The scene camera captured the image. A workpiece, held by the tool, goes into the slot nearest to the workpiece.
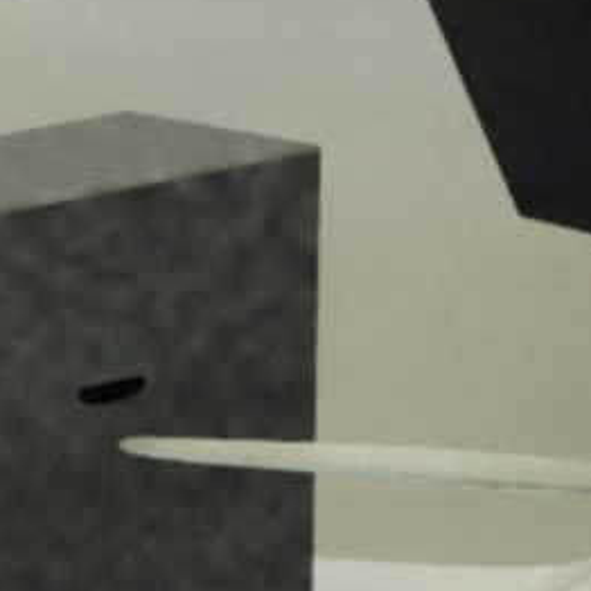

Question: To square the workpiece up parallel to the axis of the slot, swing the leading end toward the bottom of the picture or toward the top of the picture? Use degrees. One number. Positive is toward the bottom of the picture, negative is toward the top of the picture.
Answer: -4

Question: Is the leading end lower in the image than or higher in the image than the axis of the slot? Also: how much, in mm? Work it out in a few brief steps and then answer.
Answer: Leading end at (120, 442), slot at (111, 392)
Gap along the axis ≈ 2.9 mm
Pushed straight in, it lands at (101, 438)
Its miss has a component of 47.2 px toward the bottom of the picture
Scale that way ≈ 8.82 px/mm
Offset = 47.2 / 8.82 = 5.4 mm
Final answer: Lower, 5.4 mm

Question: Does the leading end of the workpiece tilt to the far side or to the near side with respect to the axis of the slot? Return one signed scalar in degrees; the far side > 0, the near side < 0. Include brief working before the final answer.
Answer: If it were straight, the workpiece would be seen about 49° from end-on
It's seen about 60° from end-on
Its rear end leans 60 - 49 = 11° to the far side, so its leading end points to the near side
Final answer: -11
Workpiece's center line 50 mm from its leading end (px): (507, 490)
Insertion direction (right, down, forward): [-0.72, -0.15, 0.67]
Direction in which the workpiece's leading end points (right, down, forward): [-0.84, -0.11, 0.53]
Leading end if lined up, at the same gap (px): (130, 396)
